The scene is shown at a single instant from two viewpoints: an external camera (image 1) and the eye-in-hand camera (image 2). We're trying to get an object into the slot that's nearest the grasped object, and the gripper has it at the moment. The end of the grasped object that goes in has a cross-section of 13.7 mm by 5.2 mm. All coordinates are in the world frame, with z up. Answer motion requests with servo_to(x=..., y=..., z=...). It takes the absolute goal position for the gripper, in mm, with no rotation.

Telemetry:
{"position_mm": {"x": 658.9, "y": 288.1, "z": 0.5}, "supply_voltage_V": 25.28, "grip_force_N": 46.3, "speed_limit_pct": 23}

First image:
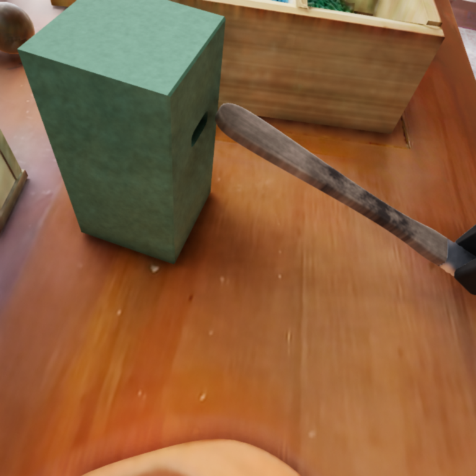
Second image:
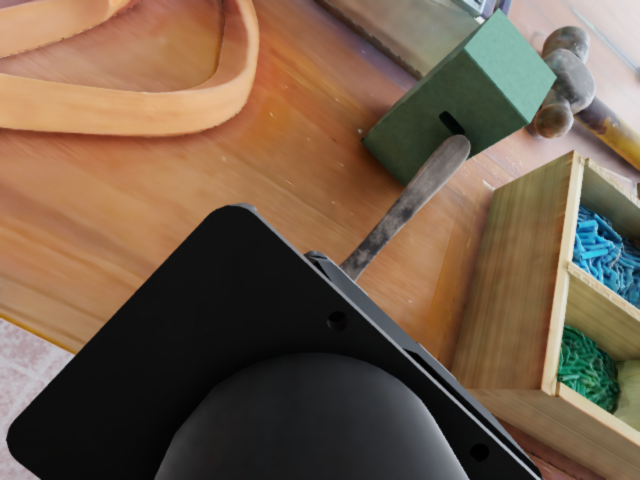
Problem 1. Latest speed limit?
23%
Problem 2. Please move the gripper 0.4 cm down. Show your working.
Now at {"x": 658.9, "y": 288.1, "z": 0.5}
Move by {"x": 0.0, "y": 0.0, "z": -4.0}
x: 658.9 + 0.0 = 658.9
y: 288.1 + 0.0 = 288.1
z: 0.5 - 4.0 = -3.5
Answer: servo_to(x=658.9, y=288.1, z=-3.5)
